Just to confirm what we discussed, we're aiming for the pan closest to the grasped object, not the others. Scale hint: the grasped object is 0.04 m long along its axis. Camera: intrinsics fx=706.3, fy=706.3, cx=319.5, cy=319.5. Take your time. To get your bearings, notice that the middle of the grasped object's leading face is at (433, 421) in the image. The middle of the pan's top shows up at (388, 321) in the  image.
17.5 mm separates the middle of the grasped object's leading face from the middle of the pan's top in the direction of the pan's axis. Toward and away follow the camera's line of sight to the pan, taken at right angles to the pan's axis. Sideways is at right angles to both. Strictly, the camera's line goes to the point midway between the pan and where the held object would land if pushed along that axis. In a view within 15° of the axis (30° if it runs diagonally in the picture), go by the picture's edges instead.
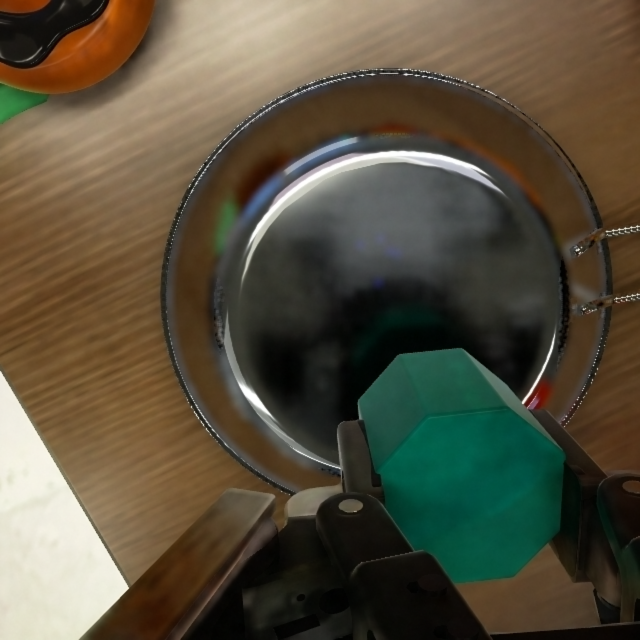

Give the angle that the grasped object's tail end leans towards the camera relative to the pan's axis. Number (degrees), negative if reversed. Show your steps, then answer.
If it were straight, the grasped object would be seen about 20° from end-on
It's seen about 25° from end-on
Its tail end leans 25 - 20 = 5° further from the camera, so its leading end points nearer to the camera
Answer: -5

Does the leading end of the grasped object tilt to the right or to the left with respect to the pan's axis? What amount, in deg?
Left, 1°

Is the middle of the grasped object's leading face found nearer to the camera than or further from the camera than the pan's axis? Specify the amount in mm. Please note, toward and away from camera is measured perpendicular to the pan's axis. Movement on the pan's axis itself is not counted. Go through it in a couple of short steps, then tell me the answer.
Leading end at (433, 421), pan at (388, 321)
Gap along the axis ≈ 17.5 mm
Pushed straight on, it lands at (425, 400)
Its miss has a component of 86.9 px further from the camera
Scale that way ≈ 3.56 px/mm
Offset = 86.9 / 3.56 = 24.4 mm
Answer: Further, 24.4 mm
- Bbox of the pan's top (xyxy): [221, 150, 556, 478]
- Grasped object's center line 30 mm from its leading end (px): (461, 476)
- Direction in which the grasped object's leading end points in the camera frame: [-0.03, -0.25, 0.97]
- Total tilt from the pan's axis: 5°
